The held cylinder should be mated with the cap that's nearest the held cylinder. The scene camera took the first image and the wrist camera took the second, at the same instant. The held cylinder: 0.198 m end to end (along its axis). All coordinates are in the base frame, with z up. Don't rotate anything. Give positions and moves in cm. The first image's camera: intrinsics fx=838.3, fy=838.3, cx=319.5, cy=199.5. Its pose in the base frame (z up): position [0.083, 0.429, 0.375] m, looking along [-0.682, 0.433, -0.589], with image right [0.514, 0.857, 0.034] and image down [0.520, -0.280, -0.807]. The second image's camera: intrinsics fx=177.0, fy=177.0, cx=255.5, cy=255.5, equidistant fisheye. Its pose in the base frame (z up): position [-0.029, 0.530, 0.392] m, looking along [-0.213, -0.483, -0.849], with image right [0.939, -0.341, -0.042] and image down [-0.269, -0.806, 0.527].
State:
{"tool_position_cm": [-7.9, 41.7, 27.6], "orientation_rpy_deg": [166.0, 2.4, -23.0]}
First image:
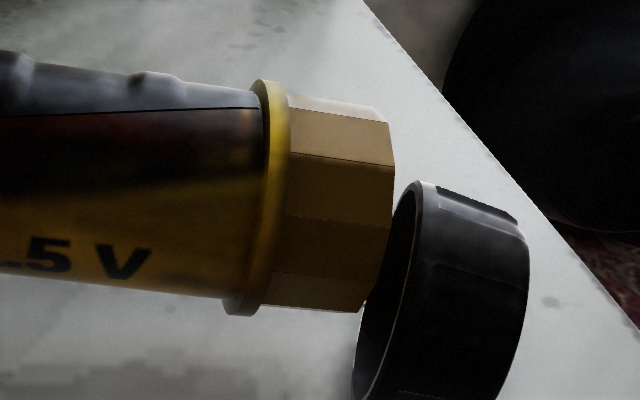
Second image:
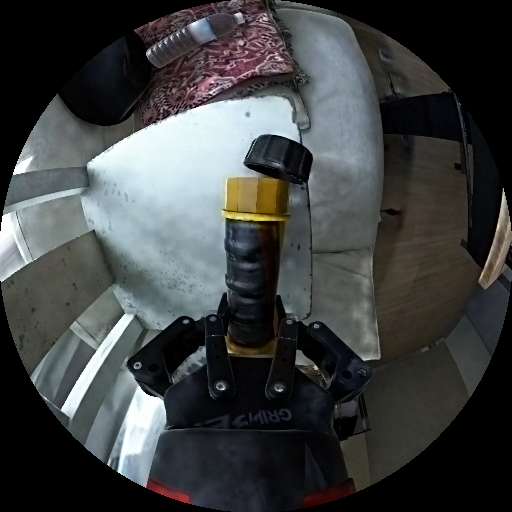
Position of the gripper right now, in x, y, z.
[-7.9, 41.7, 27.6]
